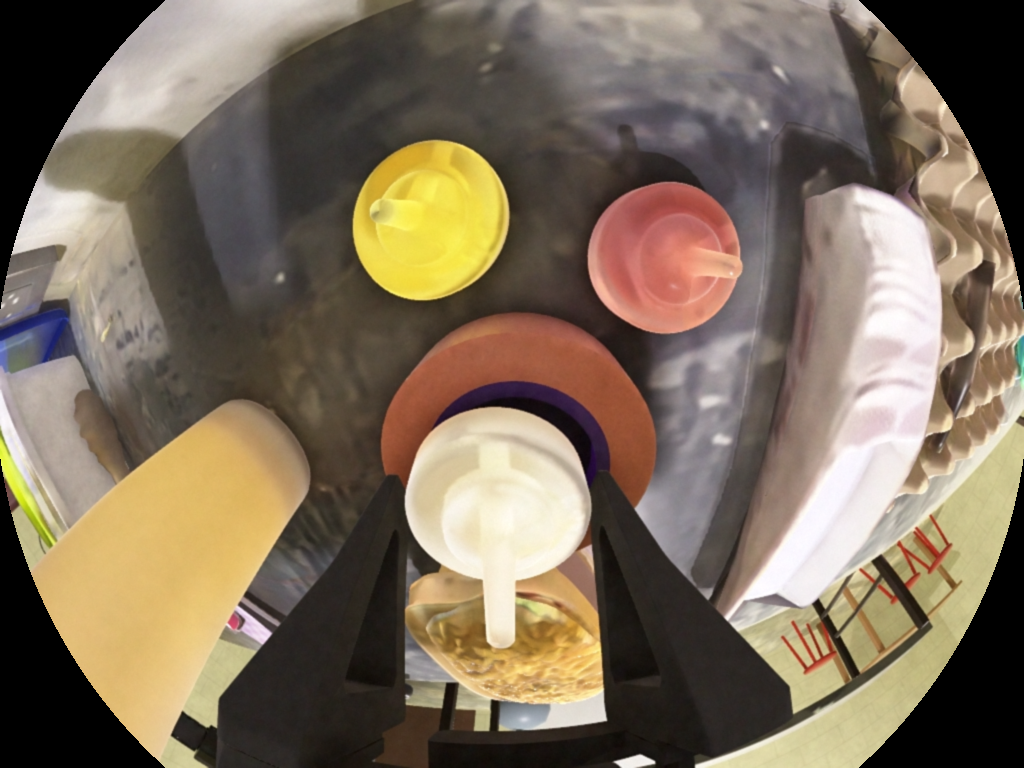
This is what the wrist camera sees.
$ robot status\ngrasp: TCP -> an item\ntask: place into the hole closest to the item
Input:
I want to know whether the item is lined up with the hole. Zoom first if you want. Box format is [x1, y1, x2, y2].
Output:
[230, 230, 740, 740]
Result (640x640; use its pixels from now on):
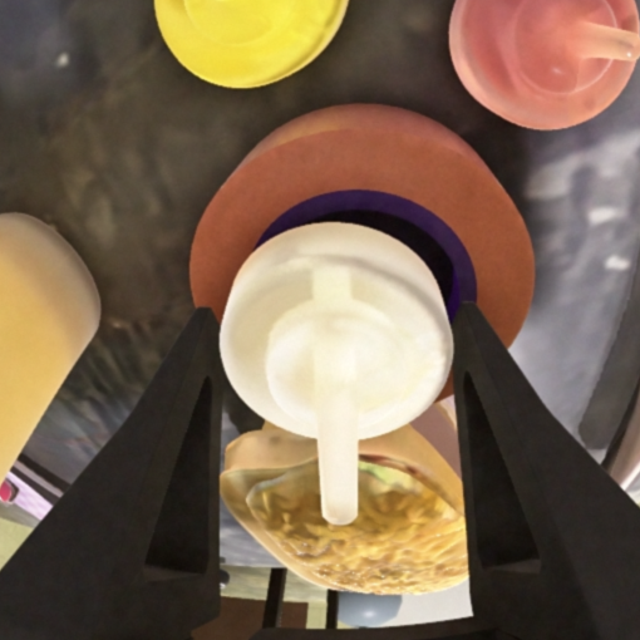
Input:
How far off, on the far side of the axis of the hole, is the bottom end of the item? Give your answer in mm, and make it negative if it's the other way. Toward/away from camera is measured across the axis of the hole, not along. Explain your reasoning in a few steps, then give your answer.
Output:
Leading end at (336, 322), hole at (361, 305)
Gap along the axis ≈ 12.8 mm
Pushed straight in, it lands at (339, 293)
Its miss has a component of 10.4 px to the near side
Scale that way ≈ 2.91 px/mm
Offset = 10.4 / 2.91 = 3.6 mm
Answer: -3.6
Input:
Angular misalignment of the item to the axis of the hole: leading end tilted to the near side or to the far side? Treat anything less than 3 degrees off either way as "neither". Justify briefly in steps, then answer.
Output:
If it were straight, the item would be seen about 39° from end-on
It's seen about 38° from end-on
Its tail end leans 39 - 38 = 1° to the near side, so its leading end points to the far side
Answer: neither
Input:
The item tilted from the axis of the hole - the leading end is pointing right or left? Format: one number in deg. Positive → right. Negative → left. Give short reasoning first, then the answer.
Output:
Leading end at (336, 322)
50 mm back along its center line: (338, 498)
If it were straight, that would be at (317, 501)
The difference has a component of 20.8 px right
At about 6.05 px/mm, that's 20.8 / 6.05 = 3.4 mm
Its tail end leans asin(3.4 / 50) = 4° that way, so its leading end points left
Answer: -4
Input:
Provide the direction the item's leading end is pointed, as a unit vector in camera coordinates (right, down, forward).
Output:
[-0.04, -0.36, 0.93]
